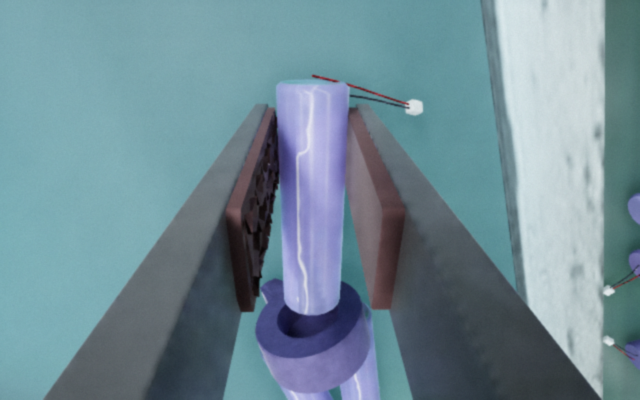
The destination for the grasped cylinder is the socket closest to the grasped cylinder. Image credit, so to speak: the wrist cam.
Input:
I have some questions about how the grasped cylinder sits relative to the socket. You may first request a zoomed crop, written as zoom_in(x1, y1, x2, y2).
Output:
zoom_in(170, 60, 510, 400)
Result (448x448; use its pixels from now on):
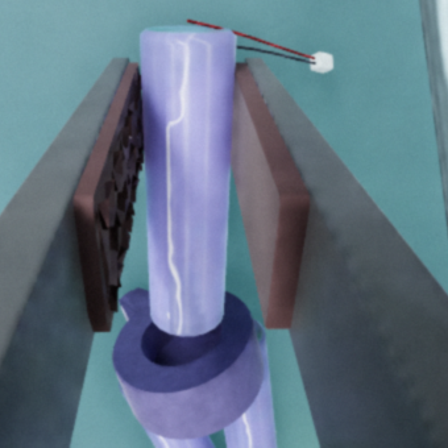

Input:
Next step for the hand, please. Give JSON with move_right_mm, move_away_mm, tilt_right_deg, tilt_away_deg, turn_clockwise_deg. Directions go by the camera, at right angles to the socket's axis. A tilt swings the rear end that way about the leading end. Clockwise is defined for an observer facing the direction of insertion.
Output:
{"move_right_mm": -2.9, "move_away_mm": 7.5, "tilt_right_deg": -14, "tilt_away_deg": 4, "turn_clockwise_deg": 0}

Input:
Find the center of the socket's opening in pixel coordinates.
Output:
(181, 332)

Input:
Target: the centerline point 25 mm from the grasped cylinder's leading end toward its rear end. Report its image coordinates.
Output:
(187, 225)

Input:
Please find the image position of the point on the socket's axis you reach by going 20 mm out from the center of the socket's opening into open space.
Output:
(161, 273)

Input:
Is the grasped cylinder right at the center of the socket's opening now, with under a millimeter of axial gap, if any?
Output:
No

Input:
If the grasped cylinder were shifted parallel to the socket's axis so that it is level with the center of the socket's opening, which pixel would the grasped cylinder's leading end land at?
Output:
(197, 347)

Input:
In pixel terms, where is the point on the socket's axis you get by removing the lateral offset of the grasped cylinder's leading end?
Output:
(170, 300)
